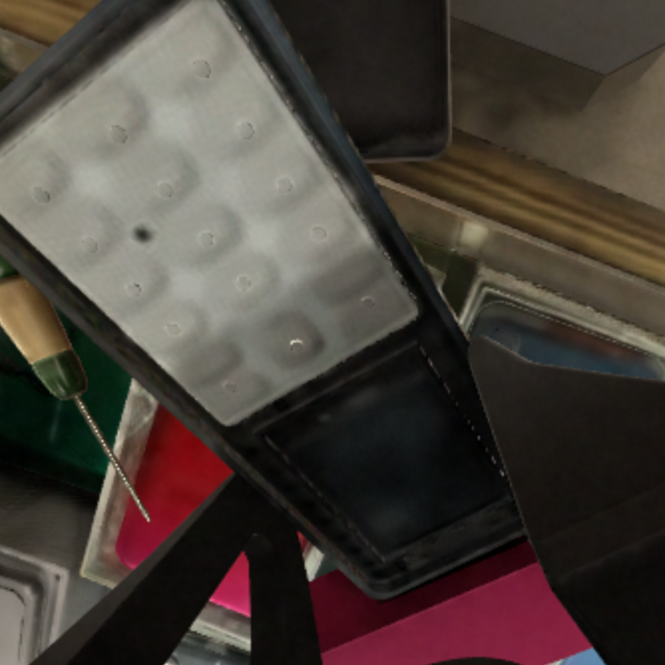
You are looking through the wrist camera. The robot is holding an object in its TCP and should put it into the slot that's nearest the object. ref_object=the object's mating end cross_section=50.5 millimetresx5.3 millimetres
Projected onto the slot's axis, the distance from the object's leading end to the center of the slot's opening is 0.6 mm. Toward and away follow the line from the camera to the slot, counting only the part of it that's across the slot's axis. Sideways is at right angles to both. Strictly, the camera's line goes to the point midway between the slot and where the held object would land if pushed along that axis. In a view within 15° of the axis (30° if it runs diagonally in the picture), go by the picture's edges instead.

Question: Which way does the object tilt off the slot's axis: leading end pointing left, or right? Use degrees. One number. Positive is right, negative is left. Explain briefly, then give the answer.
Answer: Leading end at (467, 553)
50 mm back along its center line: (344, 405)
If it were straight, that would be at (347, 402)
The difference has a component of 5.0 px left
At about 5.5 px/mm, that's 5.0 / 5.5 = 0.9 mm
Its back end leans asin(0.9 / 50) = 1° that way, so its leading end points right
So: 1
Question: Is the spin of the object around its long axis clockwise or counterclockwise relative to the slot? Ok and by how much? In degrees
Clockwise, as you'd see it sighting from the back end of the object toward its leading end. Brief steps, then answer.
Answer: Across its leading end, its midline runs from (380, 595) to (562, 508)
Matched to the slot, that would run from (380, 593) to (562, 510)
So it's rolled about 1° counterclockwise
So: counterclockwise, 1 degree
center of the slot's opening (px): (479, 543)
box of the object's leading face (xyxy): [379, 500, 565, 604]
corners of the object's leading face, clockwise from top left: (379, 586), (558, 500), (565, 517), (380, 604)
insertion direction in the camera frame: [0.47, 0.65, 0.59]
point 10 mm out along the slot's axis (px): (459, 518)
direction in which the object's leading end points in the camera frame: [0.48, 0.64, 0.60]
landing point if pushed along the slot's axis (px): (469, 554)
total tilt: 1 degree
